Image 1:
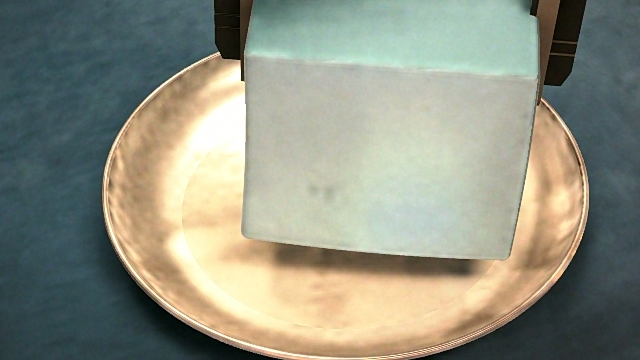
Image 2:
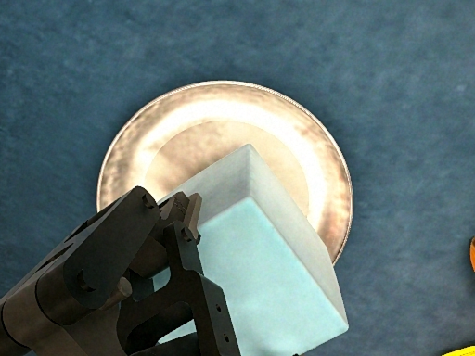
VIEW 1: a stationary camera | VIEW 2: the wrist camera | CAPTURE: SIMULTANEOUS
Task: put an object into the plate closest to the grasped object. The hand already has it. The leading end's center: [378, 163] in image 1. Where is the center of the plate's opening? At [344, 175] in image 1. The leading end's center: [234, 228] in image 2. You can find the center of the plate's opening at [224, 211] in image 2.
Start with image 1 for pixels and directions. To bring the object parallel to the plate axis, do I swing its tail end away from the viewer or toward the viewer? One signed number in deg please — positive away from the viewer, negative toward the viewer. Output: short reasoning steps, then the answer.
If it were straight, the object would be seen about 47° from end-on
It's seen about 45° from end-on
Its tail end leans 47 - 45 = 2° toward the viewer, so its leading end points away from the viewer
=> 2
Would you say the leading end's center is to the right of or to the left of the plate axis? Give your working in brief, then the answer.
Leading end at [378, 163], plate at [344, 175]
Gap along the axis ≈ 5.1 mm
Pushed straight in, it lands at [378, 177]
Its miss has a component of 33.9 px to the right
Scale that way ≈ 3.53 px/mm
Offset = 33.9 / 3.53 = 9.6 mm
=> Right
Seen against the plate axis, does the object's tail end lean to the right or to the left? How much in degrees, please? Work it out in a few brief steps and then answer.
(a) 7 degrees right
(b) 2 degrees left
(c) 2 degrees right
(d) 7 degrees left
Leading end at [378, 163]
50 mm back along its center line: [389, 27]
If it were straight, that would be at [382, 21]
The difference has a component of 7.1 px to the right
At about 3.88 px/mm, that's 7.1 / 3.88 = 1.8 mm
Its tail end leans asin(1.8 / 50) = 2° that way, so its leading end points to the left
=> c
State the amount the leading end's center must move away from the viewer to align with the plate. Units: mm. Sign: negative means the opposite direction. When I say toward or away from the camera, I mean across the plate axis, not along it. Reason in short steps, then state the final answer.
Image 1: leading end at [378, 163], plate at [344, 175]
Image 2: leading end at [234, 228], plate at [224, 211]
Let g be the gap along the axis, d the offset away from image 1's camera, and s the offset to the right in image 1
s ≈ 9.6 mm
In image 1 it looks 3.3 mm out along the axis: 0.73 g + 0.68 d - 0.01 s = 3.3
In image 2 it looks 8.4 mm out along the axis: 0.37 g - 0.66 d + 0.65 s = 8.4
Solving: g = 5.1 mm, d = -0.4 mm
=> 0.4
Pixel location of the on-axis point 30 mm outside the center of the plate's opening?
[345, 94]
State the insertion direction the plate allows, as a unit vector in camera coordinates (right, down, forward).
[0.01, 0.73, 0.68]
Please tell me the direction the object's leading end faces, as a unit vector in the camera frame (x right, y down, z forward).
[-0.03, 0.69, 0.72]
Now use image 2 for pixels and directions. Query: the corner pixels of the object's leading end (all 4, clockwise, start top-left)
[140, 210], [249, 138], [326, 247], [220, 306]
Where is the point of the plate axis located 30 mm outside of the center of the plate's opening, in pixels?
[220, 234]
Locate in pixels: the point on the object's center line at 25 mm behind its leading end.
[231, 252]
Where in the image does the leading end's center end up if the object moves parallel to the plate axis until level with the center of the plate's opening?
[234, 225]
